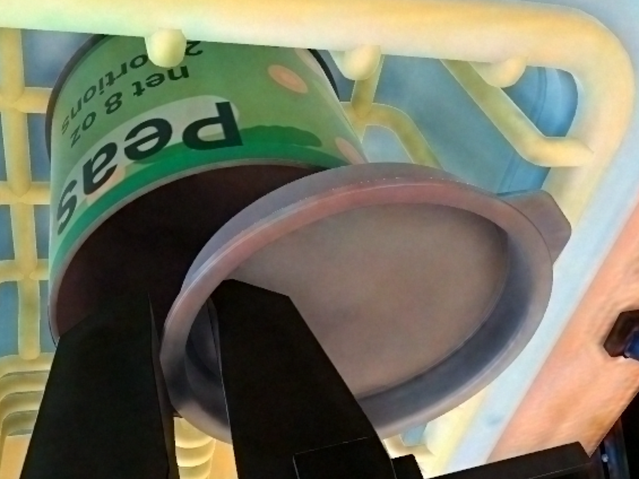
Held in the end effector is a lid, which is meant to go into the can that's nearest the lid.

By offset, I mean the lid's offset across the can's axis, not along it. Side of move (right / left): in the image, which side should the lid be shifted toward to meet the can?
Left
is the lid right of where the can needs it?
yes
